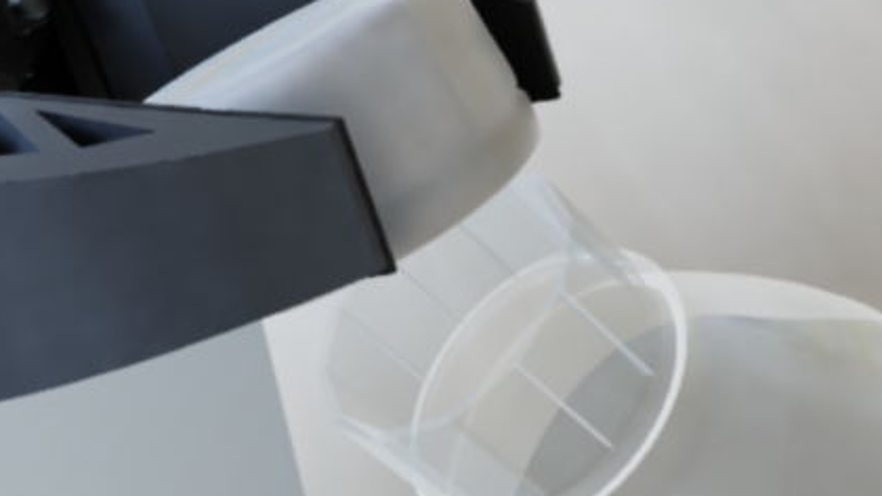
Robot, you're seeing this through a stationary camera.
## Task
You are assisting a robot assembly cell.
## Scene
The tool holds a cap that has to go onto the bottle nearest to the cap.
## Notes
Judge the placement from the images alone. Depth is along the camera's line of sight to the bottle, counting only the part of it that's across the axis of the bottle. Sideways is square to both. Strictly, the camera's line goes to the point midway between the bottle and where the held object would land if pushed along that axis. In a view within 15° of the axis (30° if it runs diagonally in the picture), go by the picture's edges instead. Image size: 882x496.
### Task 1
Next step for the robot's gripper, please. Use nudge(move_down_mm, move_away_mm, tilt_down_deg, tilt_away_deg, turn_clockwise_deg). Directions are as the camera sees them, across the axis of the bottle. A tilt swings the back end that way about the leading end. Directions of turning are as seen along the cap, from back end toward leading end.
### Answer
nudge(1.5, 1.4, 20, -16, 0)
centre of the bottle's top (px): x=438, y=298
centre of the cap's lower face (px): x=367, y=217
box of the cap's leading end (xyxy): [192, 119, 546, 328]
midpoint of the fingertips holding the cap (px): x=465, y=116
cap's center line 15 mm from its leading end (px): x=299, y=92
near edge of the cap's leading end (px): x=430, y=245
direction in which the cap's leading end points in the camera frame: [0.46, 0.87, 0.20]
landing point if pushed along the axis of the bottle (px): x=453, y=293
